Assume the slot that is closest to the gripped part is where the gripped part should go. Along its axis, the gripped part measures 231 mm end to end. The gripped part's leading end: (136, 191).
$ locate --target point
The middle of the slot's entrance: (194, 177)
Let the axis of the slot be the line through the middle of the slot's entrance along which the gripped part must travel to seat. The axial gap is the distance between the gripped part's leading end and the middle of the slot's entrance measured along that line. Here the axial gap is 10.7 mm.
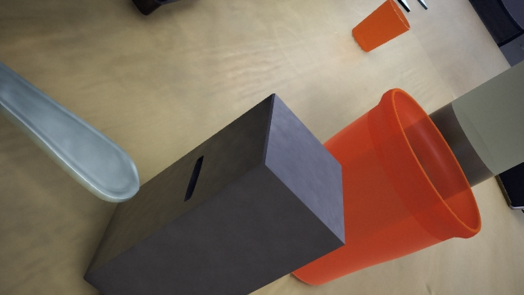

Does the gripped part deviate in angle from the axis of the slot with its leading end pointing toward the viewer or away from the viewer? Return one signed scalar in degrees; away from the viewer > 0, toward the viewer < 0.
-3

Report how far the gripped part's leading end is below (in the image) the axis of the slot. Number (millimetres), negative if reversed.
14

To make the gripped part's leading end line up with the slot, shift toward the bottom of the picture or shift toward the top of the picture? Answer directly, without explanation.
Up

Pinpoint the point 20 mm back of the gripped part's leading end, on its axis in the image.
(79, 147)

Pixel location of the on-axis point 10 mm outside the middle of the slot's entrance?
(170, 155)

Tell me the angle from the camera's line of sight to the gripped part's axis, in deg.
77°

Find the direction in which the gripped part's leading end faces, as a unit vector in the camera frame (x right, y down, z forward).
[0.69, 0.63, 0.35]

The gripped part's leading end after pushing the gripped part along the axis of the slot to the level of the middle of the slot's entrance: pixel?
(163, 214)

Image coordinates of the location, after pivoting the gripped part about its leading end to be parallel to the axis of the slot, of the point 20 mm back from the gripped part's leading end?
(82, 145)

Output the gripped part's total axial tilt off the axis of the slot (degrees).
4°
